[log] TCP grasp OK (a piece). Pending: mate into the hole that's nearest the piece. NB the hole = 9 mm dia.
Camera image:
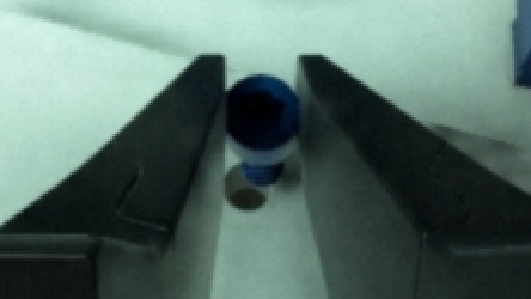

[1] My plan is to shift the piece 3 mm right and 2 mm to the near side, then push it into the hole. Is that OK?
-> No. That move goes the wrong way. Swing the piece's upper end 4° to the far side, pivoting on its lower end. Shift the piece 3 mm left and 2 mm to the near side. Then push it straight in.

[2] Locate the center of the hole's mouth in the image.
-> (247, 185)

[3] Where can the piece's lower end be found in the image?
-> (262, 165)

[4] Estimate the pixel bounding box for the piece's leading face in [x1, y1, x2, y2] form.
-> [241, 143, 283, 187]

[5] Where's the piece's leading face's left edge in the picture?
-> (241, 164)

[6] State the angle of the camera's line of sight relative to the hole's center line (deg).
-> 19°

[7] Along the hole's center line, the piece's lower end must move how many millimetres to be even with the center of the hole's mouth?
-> 4 mm

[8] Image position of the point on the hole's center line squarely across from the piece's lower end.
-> (247, 178)

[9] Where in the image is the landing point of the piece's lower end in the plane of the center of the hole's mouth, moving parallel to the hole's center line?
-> (262, 173)

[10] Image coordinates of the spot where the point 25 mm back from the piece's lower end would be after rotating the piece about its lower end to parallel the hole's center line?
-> (263, 105)
